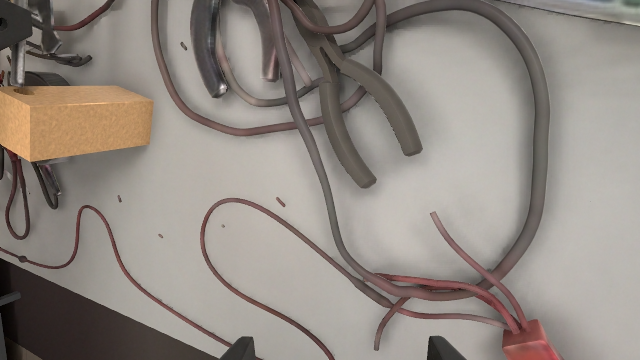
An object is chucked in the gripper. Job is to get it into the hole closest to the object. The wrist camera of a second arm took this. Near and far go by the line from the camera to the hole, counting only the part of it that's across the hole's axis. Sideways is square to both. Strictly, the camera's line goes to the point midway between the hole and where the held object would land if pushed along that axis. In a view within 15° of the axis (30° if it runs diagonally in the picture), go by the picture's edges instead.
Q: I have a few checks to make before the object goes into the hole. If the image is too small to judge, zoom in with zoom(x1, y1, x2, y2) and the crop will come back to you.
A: zoom(0, 10, 100, 110)
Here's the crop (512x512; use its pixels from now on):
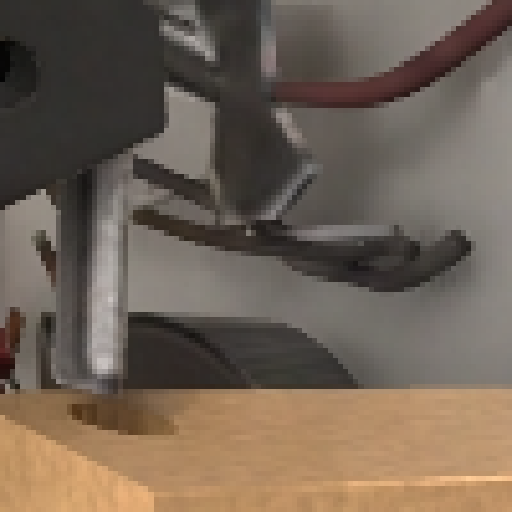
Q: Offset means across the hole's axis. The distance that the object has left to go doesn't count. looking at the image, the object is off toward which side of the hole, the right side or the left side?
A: the left side
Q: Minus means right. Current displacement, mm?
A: 3.6 mm
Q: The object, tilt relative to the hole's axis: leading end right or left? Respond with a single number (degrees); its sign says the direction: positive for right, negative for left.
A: -2
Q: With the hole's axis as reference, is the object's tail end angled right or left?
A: Right
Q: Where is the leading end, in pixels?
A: x=87, y=396
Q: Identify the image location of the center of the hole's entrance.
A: x=123, y=419
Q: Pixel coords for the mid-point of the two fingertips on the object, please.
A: x=127, y=57
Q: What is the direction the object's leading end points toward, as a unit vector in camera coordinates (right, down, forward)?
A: [-0.24, 0.93, 0.29]
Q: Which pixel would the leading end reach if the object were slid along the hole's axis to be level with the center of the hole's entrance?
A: x=87, y=415
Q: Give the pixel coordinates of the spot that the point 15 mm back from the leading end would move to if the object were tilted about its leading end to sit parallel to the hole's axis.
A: x=86, y=269
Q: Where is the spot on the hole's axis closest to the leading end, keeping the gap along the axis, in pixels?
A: x=123, y=400
